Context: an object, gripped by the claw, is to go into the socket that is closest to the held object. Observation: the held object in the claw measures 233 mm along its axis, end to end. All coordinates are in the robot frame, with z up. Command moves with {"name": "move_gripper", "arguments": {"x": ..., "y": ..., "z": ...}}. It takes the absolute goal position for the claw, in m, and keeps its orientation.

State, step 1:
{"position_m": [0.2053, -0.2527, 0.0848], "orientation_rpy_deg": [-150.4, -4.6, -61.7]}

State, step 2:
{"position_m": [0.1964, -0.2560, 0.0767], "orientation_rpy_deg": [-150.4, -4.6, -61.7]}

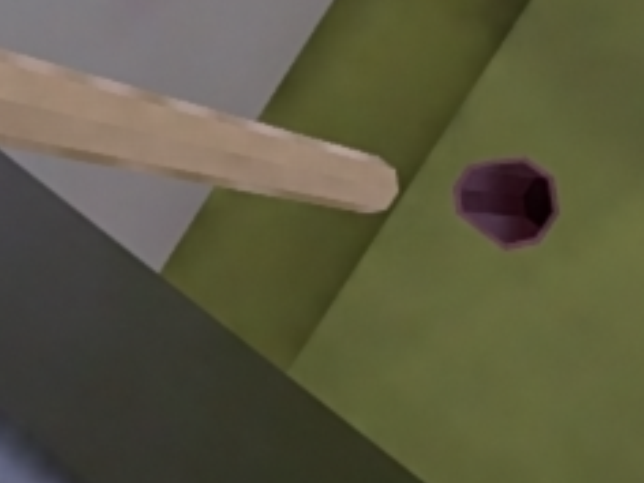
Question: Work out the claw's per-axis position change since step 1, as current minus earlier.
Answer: [-0.0089, -0.0033, -0.0081]

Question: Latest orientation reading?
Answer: [-150.4, -4.6, -61.7]
